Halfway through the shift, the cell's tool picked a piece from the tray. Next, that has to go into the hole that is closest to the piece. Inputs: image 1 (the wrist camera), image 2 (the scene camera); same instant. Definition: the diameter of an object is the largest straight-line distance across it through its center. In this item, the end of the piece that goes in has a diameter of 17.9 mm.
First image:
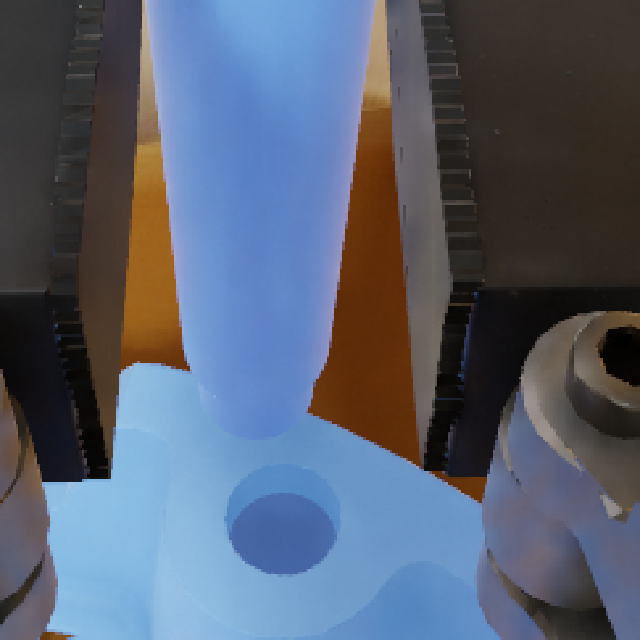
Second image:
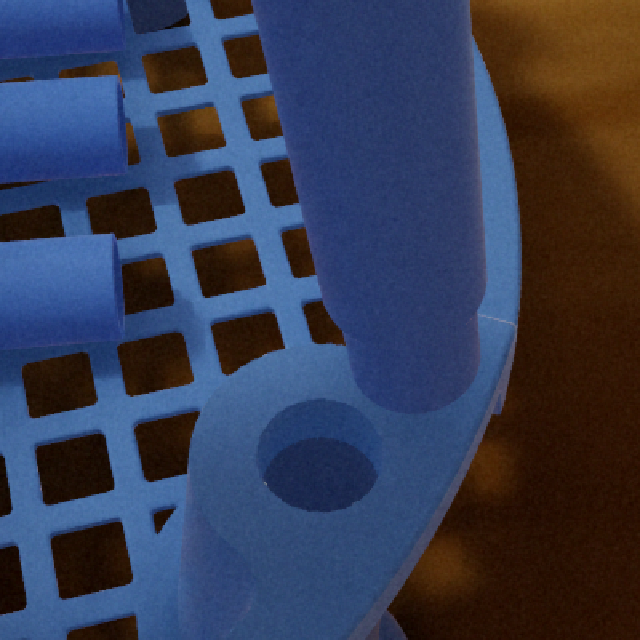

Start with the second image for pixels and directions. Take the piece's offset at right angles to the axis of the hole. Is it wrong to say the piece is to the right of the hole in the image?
No

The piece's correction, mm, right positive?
-12.8 mm

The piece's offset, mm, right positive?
12.8 mm

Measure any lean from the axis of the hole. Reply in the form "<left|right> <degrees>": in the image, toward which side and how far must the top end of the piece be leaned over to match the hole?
right 7.5

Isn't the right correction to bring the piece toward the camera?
Yes

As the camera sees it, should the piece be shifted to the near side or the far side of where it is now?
the near side
